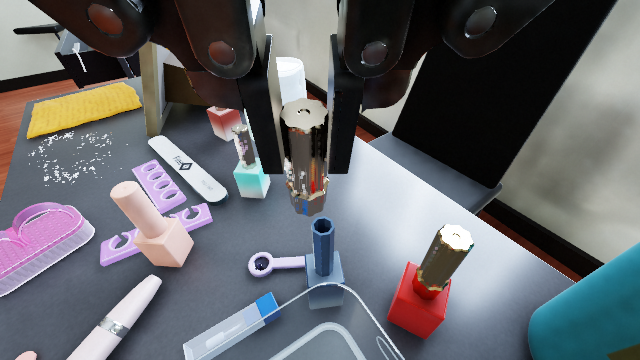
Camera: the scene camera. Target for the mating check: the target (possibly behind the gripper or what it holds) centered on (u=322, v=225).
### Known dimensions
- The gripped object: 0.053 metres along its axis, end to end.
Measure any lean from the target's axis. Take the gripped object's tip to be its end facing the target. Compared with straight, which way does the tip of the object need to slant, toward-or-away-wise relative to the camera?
Toward the camera

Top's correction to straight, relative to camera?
11° away from the camera.

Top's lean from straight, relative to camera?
11° toward the camera.

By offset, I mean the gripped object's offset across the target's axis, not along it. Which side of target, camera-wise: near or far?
Near.

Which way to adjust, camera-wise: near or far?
Far.

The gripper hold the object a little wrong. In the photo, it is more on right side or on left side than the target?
Left side

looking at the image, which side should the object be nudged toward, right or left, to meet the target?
right

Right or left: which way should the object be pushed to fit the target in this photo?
It should be pushed to the right.
